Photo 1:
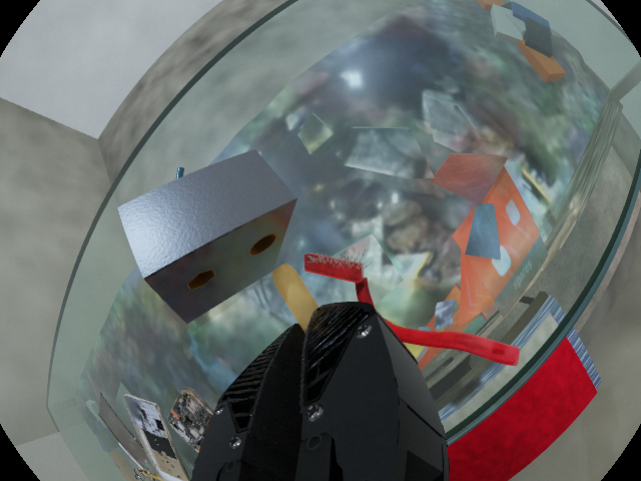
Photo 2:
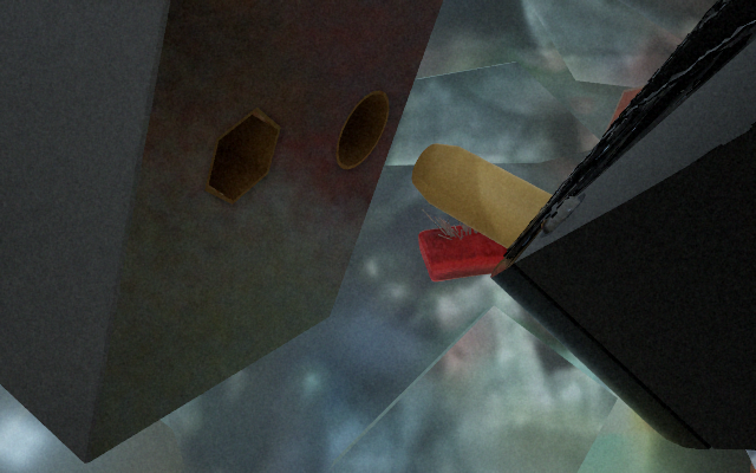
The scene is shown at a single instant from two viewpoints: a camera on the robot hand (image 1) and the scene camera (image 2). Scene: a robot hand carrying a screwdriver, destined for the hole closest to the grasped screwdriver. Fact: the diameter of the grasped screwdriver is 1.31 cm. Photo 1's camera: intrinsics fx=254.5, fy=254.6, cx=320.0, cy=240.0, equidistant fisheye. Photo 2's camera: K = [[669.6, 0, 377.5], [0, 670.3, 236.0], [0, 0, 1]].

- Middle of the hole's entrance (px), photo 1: x=262, y=245
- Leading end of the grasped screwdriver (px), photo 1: x=280, y=269
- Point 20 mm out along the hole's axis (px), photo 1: x=284, y=273
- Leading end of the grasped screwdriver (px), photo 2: x=427, y=165
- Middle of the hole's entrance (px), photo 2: x=363, y=130
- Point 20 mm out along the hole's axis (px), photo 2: x=440, y=173
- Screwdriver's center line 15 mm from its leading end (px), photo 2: x=486, y=198
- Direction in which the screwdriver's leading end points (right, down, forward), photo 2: [-0.75, -0.48, 0.47]
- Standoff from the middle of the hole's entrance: 16.7 mm
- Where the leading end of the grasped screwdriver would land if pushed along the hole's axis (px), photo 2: x=363, y=130
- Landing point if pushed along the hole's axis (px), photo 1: x=262, y=245

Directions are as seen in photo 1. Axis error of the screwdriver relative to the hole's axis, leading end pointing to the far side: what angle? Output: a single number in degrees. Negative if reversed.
5

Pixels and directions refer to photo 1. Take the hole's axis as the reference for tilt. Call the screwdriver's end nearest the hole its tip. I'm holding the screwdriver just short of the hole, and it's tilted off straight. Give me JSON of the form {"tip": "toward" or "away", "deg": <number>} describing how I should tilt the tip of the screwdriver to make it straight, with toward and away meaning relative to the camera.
{"tip": "toward", "deg": 5}

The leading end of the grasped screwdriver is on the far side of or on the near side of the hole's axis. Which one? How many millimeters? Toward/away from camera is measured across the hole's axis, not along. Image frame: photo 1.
Near side, 0.2 mm

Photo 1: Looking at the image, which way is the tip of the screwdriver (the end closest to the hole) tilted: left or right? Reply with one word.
right

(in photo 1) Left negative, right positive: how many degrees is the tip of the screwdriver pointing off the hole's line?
6°

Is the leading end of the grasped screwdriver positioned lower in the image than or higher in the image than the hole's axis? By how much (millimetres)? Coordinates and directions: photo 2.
0.0 mm
